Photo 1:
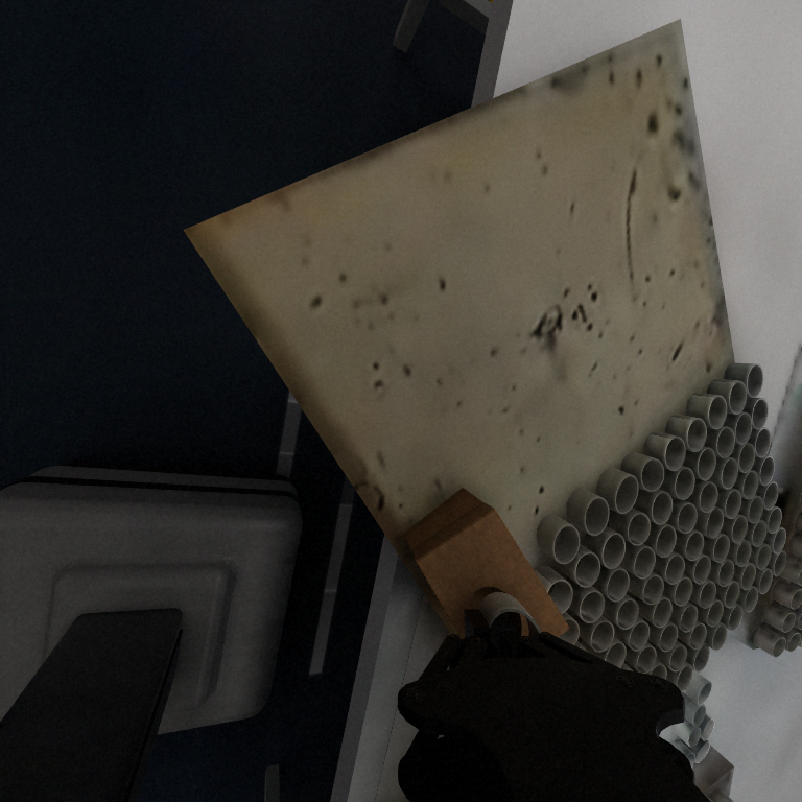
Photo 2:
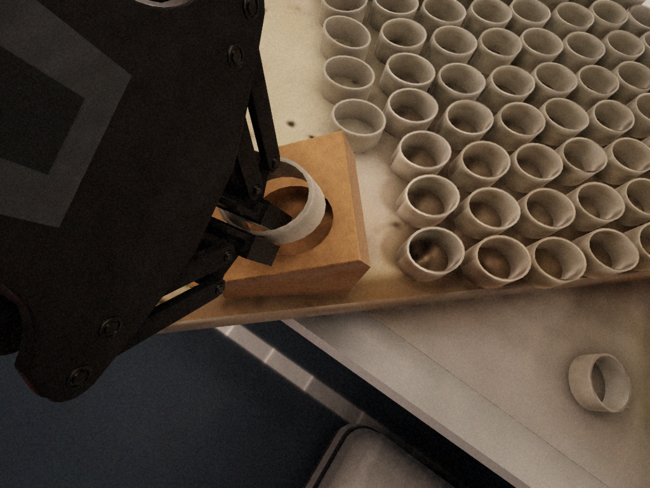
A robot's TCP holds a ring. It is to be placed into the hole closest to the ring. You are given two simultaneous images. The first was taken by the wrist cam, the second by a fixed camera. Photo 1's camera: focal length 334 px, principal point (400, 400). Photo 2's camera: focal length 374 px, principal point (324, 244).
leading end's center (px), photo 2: (282, 208)
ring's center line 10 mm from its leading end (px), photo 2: (272, 201)
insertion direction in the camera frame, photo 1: [-0.02, 0.15, 0.99]
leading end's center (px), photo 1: (503, 625)
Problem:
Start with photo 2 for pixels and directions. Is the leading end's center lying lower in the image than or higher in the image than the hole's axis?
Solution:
higher
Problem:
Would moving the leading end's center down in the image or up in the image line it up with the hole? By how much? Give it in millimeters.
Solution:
2.6 mm down
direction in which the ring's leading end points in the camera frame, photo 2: [0.24, 0.16, 0.96]
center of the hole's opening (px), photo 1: (494, 620)
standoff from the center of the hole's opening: 8.9 mm
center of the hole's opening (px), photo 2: (290, 220)
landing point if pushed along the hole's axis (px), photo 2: (290, 213)
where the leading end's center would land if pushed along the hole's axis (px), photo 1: (498, 617)
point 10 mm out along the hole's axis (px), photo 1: (500, 629)
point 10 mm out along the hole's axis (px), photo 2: (281, 214)
